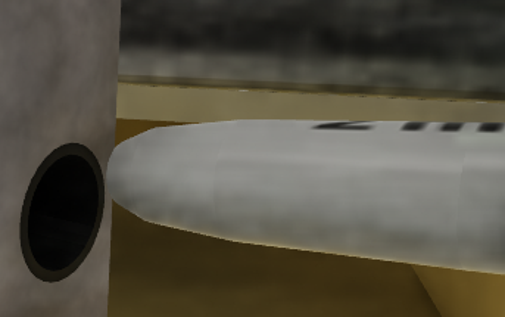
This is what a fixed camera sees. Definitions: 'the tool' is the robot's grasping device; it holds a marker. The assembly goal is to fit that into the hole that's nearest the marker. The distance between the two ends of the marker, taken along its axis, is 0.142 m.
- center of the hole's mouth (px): x=65, y=213
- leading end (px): x=122, y=173
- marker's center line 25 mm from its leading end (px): x=269, y=182
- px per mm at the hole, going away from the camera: 3.1
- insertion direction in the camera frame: [-0.82, -0.19, 0.54]
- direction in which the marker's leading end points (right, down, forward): [-0.82, -0.09, 0.57]
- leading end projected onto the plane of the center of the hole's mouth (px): x=66, y=162
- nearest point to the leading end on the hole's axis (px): x=120, y=225
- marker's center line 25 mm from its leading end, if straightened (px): x=268, y=200
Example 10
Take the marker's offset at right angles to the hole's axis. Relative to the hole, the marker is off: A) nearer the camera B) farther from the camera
A
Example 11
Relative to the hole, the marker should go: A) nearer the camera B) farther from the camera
B
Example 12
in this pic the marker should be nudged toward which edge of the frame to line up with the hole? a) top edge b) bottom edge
b
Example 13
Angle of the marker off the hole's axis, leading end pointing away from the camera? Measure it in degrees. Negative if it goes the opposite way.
2
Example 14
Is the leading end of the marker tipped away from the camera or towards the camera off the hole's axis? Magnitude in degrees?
2° away
